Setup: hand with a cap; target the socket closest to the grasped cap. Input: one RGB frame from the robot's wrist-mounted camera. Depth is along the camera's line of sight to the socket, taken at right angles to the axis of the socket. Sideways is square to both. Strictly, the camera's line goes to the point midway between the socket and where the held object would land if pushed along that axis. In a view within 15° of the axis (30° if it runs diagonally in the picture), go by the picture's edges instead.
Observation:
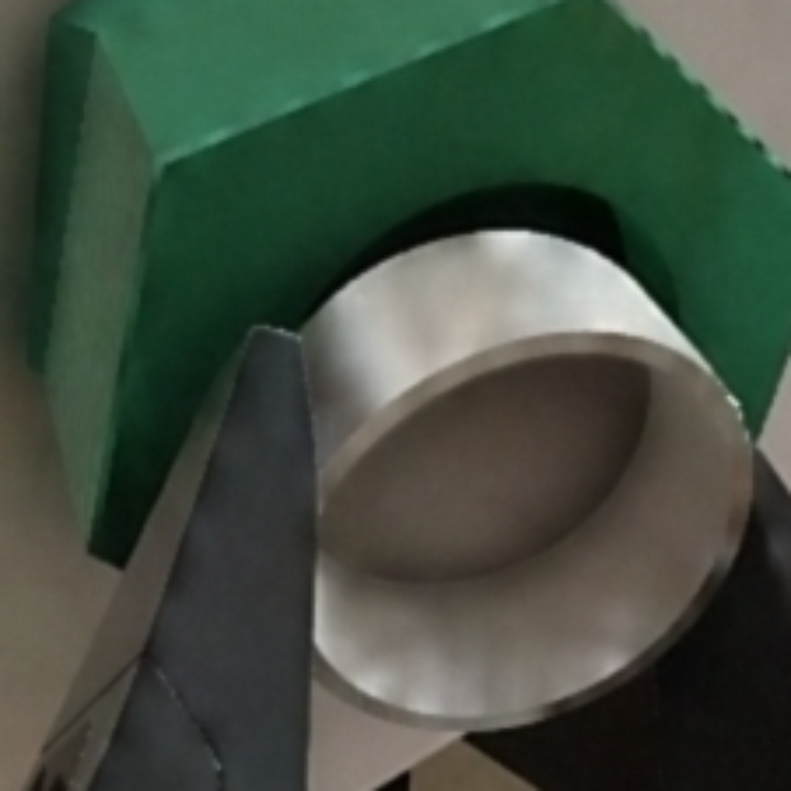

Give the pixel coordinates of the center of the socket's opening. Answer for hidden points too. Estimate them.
[481, 388]
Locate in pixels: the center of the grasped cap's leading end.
[460, 415]
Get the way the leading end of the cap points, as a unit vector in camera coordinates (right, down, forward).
[-0.16, -0.43, 0.89]
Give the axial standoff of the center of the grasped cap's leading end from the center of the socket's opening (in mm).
4
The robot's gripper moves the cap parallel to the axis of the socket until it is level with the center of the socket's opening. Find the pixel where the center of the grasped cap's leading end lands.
[445, 393]
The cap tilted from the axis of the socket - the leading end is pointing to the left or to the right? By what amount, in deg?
5 degrees right
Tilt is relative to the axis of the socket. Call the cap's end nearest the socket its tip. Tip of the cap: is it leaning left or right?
Right.
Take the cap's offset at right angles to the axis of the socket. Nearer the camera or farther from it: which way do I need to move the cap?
Farther from it.
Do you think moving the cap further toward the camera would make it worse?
Yes
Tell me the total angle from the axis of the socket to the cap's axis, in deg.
6
